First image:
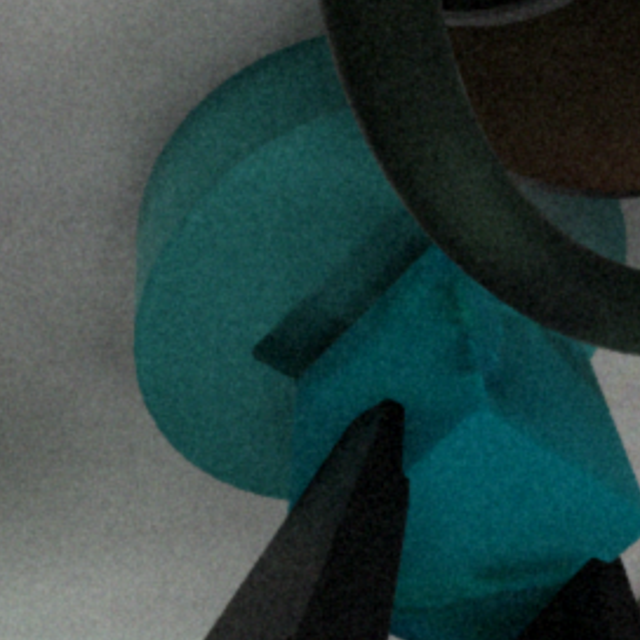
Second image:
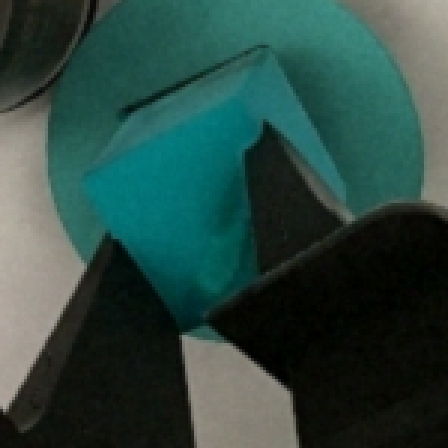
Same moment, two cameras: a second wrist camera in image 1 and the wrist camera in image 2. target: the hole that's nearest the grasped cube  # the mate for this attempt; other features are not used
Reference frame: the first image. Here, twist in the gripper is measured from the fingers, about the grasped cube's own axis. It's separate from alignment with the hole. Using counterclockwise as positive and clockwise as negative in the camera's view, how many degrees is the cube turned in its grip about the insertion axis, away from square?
-9°

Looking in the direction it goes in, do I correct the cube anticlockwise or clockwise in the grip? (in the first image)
anticlockwise

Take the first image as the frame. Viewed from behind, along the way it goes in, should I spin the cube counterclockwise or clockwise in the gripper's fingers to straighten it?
counterclockwise

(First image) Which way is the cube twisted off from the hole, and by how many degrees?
Counterclockwise, 3°

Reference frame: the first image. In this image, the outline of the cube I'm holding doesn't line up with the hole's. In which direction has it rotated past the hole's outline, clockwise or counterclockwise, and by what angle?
Counterclockwise, 3°.

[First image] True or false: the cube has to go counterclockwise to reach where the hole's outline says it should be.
False.

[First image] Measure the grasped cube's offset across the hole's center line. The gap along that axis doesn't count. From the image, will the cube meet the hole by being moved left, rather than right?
Yes

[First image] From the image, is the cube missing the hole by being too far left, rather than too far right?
No

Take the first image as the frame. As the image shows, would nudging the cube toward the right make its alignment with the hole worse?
Yes

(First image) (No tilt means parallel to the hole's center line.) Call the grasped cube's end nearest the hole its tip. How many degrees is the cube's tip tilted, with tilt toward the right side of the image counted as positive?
8°

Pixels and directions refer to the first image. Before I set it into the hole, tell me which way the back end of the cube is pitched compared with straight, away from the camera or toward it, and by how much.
Toward the camera by 7°

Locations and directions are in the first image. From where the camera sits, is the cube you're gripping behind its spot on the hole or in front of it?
Behind

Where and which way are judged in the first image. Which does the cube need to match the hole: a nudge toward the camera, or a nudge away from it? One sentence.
It needs a nudge toward the camera.

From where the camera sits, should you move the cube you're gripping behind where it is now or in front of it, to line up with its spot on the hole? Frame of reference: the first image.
In front
